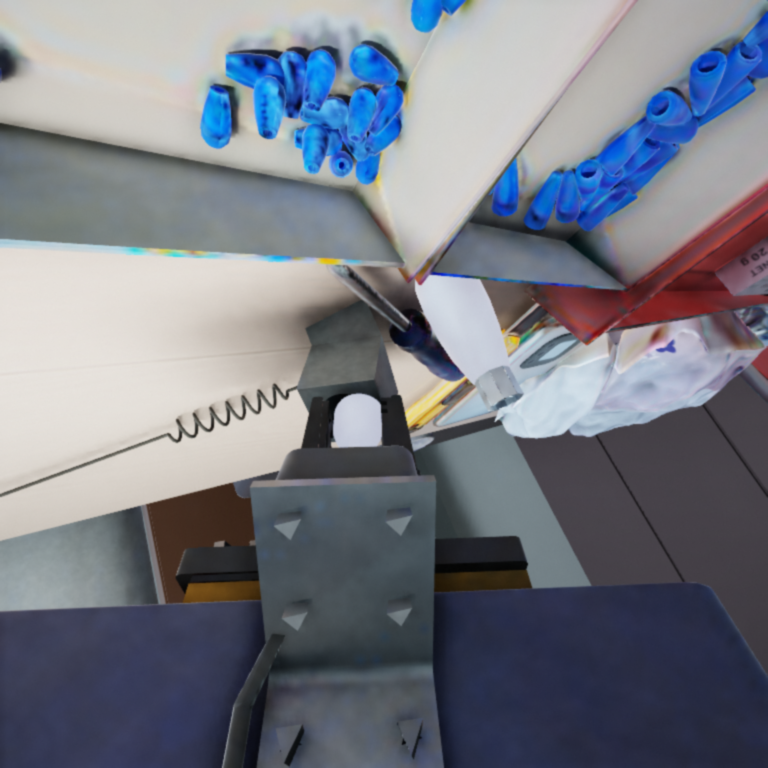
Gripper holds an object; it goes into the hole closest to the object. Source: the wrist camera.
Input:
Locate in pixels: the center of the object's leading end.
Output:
(359, 413)
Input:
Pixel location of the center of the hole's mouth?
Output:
(347, 412)
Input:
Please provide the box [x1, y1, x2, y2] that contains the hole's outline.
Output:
[322, 393, 371, 429]
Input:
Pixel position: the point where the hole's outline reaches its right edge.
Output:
(371, 416)
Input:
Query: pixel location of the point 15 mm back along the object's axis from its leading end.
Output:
(356, 439)
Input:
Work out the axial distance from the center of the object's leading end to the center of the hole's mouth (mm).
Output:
3 mm
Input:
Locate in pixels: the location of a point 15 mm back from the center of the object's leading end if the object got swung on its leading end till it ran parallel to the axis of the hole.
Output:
(354, 444)
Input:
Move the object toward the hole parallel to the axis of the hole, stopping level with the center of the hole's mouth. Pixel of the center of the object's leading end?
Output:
(360, 408)
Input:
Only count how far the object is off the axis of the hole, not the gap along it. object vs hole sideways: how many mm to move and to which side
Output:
5 mm, left
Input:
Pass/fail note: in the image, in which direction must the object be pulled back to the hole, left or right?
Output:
Left
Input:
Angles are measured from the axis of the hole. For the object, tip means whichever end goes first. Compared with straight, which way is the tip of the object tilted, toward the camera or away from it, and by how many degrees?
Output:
Away from the camera, 9°
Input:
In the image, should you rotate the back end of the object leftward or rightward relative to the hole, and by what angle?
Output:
Leftward, 3°
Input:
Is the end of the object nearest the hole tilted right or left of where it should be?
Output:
left
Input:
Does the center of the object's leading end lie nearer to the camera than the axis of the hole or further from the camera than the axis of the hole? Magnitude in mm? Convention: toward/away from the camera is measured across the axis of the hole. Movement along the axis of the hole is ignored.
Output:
nearer, 3 mm
